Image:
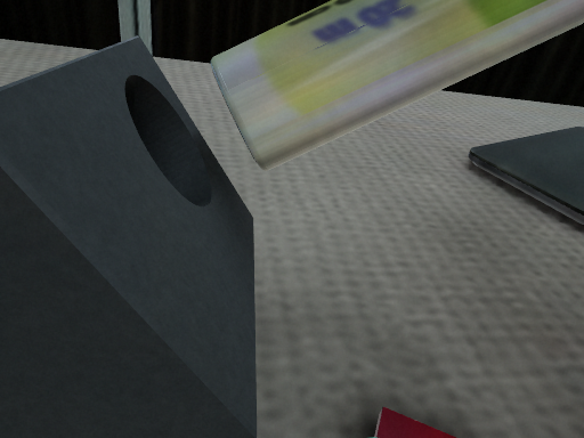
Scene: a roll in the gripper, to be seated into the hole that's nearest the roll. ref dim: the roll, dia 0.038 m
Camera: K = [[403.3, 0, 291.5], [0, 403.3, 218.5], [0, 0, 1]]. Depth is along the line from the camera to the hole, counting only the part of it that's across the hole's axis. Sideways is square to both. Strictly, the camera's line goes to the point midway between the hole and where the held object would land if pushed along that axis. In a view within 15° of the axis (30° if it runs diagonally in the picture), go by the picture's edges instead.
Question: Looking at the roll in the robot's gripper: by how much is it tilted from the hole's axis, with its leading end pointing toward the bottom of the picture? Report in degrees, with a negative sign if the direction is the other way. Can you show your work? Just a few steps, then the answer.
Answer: Leading end at (236, 118)
50 mm back along its center line: (380, 50)
If it were straight, that would be at (382, 42)
The difference has a component of 6.5 px toward the bottom of the picture
At about 3.41 px/mm, that's 6.5 / 3.41 = 1.9 mm
Its back end leans asin(1.9 / 50) = 2° that way, so its leading end points toward the top of the picture
=> -2
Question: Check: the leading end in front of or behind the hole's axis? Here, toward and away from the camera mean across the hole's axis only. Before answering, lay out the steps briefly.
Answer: Leading end at (236, 118), hole at (173, 142)
Gap along the axis ≈ 15.3 mm
Pushed straight in, it lands at (194, 140)
Its miss has a component of 19.3 px away from the viewer
Scale that way ≈ 0.96 px/mm
Offset = 19.3 / 0.96 = 20.1 mm
=> Behind
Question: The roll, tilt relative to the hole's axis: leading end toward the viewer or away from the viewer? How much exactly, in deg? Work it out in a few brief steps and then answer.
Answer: Leading end at (236, 118)
50 mm back along its center line: (380, 50)
If it were straight, that would be at (382, 42)
The difference has a component of 3.9 px away from the viewer
At about 0.75 px/mm, that's 3.9 / 0.75 = 5.2 mm
Its back end leans asin(5.2 / 50) = 6° that way, so its leading end points toward the viewer
=> 6 degrees toward
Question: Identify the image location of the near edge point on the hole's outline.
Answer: (149, 154)
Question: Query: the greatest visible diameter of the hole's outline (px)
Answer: 151
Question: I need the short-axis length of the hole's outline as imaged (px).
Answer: 45
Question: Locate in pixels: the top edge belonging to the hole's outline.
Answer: (134, 74)
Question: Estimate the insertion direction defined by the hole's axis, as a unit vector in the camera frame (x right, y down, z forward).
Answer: [-0.90, 0.42, 0.14]
